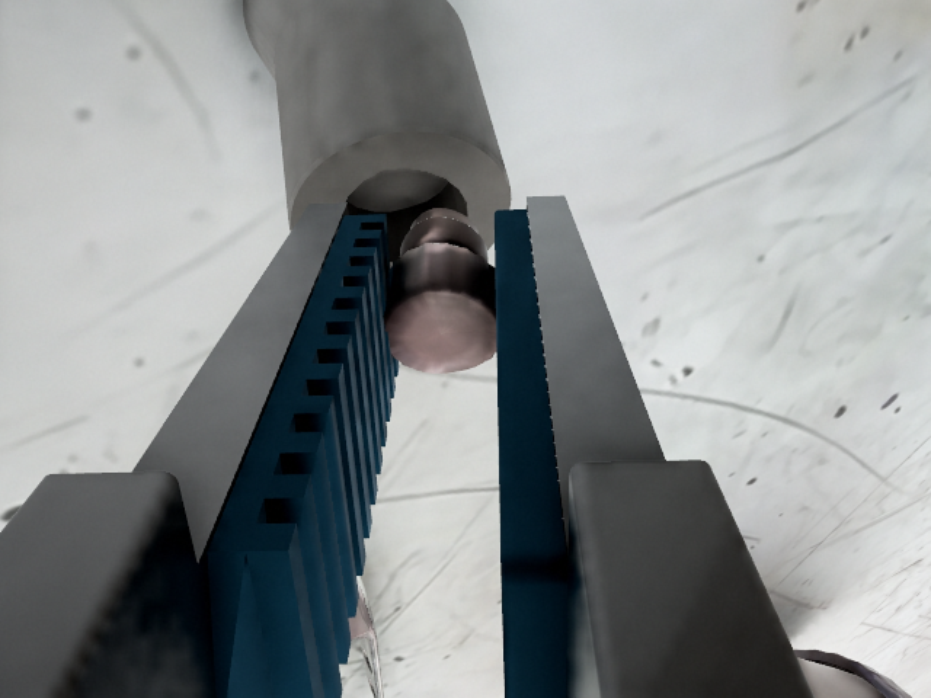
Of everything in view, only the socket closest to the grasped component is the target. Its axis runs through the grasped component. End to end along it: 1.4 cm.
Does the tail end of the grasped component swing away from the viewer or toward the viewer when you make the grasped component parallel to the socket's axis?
away
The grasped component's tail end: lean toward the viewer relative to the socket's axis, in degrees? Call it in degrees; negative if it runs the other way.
9
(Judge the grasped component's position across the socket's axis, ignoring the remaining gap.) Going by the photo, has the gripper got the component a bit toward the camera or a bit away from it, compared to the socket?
A bit toward the camera, 4.9 mm.
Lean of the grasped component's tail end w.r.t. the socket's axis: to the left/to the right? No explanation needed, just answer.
left
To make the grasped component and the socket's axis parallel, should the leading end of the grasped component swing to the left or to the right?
left
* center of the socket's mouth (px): (402, 218)
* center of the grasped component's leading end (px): (443, 235)
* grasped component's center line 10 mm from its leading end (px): (440, 304)
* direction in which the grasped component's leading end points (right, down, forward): [0.01, -0.72, 0.69]
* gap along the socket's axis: 8.2 mm
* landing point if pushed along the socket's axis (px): (431, 179)
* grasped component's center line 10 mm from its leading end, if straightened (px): (460, 312)
